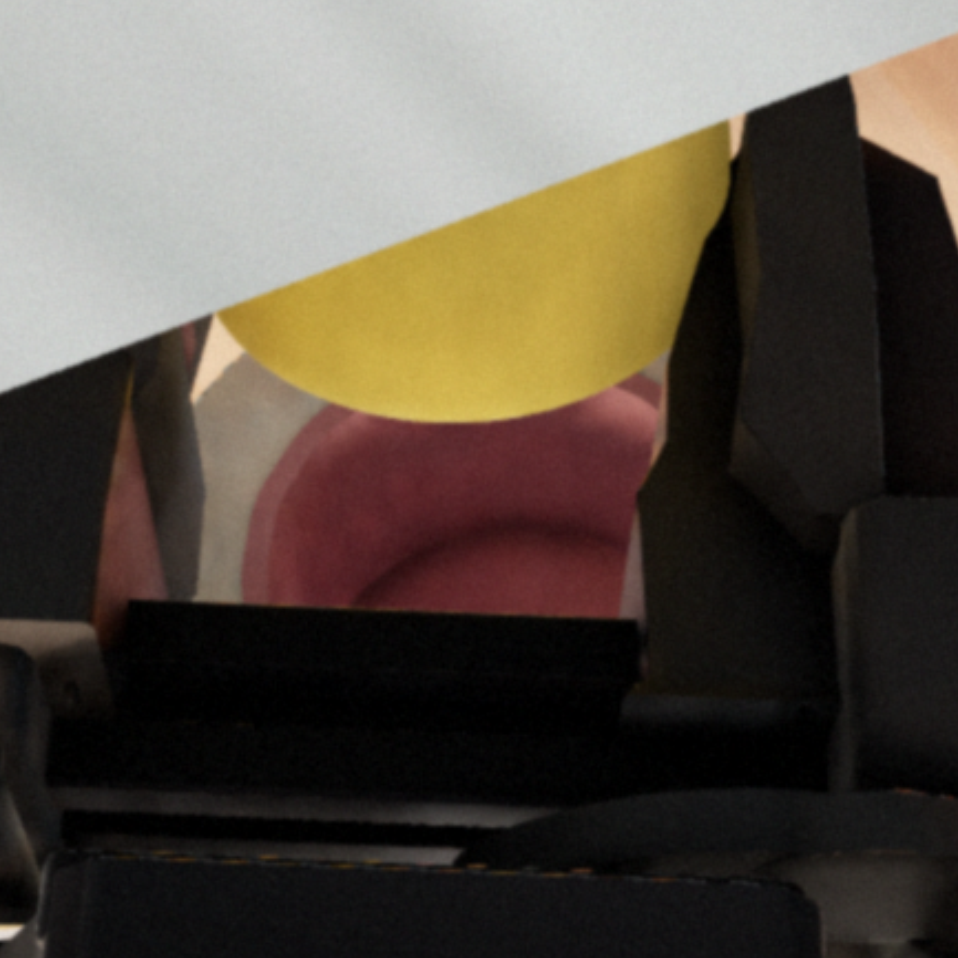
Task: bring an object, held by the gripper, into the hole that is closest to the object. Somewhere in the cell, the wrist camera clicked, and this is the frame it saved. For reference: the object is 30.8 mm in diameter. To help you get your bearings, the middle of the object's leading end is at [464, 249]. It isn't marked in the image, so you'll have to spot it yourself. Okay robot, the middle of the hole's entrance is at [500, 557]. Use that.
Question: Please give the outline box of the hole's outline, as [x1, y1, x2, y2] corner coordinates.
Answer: [267, 364, 735, 773]
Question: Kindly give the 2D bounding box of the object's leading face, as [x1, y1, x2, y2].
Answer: [208, 83, 724, 441]
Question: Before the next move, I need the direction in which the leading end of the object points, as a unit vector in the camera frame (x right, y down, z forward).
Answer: [0.06, 0.76, 0.65]
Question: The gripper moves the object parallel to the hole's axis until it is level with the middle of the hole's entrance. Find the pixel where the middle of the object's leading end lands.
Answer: [500, 605]
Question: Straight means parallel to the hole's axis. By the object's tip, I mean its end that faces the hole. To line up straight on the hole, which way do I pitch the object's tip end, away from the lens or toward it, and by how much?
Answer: Away from the lens, 10°
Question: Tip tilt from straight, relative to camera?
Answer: 10° toward the camera.
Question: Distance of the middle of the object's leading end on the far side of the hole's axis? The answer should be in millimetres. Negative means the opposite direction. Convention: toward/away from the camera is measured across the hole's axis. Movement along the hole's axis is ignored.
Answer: -3.8
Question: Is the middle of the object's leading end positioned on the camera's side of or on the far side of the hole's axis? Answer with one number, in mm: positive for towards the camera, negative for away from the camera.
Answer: 3.8
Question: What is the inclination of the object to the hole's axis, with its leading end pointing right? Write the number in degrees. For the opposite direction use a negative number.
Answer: -1
